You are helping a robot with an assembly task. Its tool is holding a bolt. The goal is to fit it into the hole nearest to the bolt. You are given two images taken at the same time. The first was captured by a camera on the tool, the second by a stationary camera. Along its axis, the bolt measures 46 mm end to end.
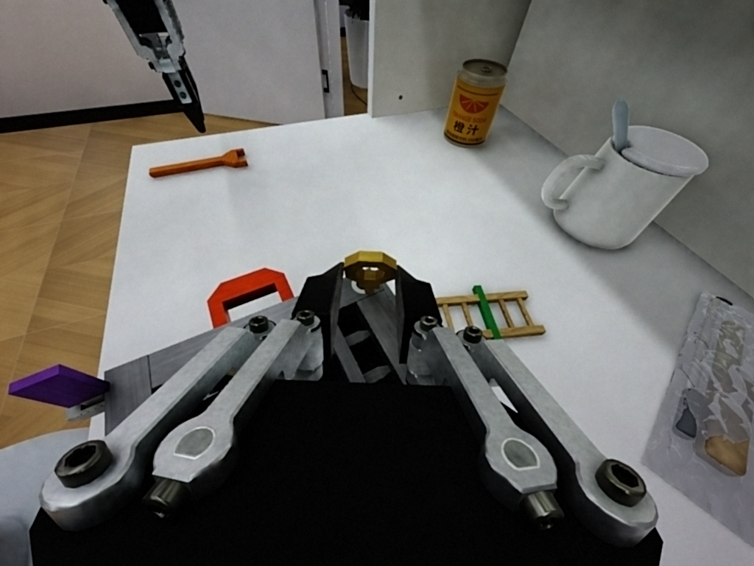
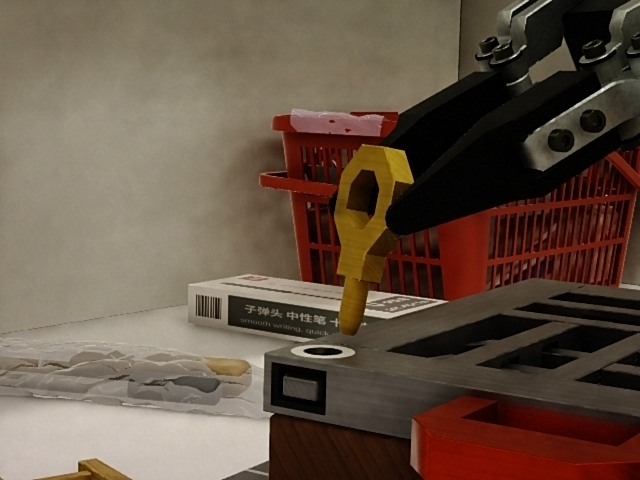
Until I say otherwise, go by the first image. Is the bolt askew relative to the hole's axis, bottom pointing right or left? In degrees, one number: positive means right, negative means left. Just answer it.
0.2
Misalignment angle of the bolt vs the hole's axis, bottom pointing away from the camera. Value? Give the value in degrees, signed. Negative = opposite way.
10.6
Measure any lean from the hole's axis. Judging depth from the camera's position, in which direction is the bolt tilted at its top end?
Toward the camera's position
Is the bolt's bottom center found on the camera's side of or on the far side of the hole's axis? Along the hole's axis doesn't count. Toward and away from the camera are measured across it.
Camera's side
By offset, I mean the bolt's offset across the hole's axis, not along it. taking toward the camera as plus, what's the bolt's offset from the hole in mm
+9 mm
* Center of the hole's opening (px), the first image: (363, 283)
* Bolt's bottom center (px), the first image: (369, 292)
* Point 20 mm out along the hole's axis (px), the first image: (363, 264)
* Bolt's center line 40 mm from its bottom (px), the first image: (370, 261)
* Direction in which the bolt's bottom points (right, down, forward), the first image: [-0.04, 0.41, 0.91]
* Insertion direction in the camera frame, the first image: [-0.05, 0.57, 0.82]
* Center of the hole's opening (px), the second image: (323, 351)
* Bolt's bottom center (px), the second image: (347, 334)
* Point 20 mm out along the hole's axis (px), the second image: (325, 267)
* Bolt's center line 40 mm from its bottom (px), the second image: (379, 170)
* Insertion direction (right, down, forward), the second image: [-0.02, 0.99, 0.12]
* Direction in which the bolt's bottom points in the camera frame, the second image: [-0.19, 0.98, 0.04]
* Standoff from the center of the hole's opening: 3 mm
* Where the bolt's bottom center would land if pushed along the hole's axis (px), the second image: (347, 345)
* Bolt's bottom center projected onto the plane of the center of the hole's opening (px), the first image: (369, 295)
